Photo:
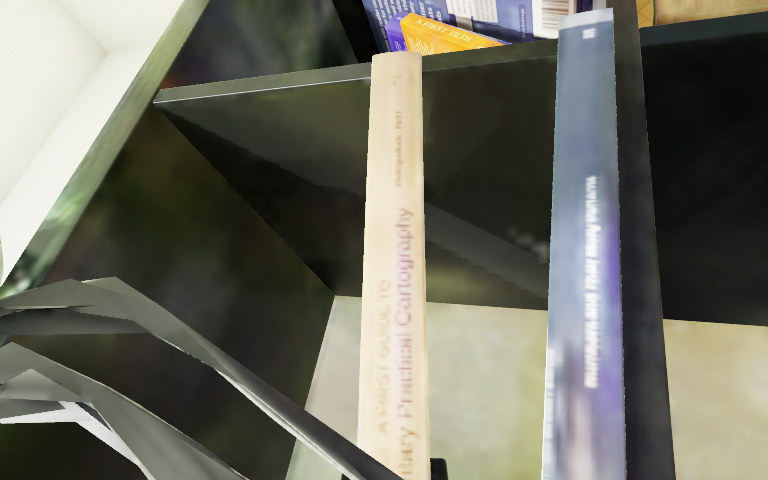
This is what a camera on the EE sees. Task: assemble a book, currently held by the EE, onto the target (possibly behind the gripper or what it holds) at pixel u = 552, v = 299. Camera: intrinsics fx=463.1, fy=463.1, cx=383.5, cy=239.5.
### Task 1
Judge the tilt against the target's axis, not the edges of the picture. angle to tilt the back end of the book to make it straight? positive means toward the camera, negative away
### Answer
-16°
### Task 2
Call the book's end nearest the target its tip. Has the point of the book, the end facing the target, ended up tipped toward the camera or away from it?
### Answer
Away from it
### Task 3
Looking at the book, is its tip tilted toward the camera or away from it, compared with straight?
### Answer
away
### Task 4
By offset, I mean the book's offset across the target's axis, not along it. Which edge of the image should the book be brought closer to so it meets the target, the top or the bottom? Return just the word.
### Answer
top
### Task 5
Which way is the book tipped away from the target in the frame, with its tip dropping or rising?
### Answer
rising
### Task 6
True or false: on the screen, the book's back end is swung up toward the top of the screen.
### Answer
False
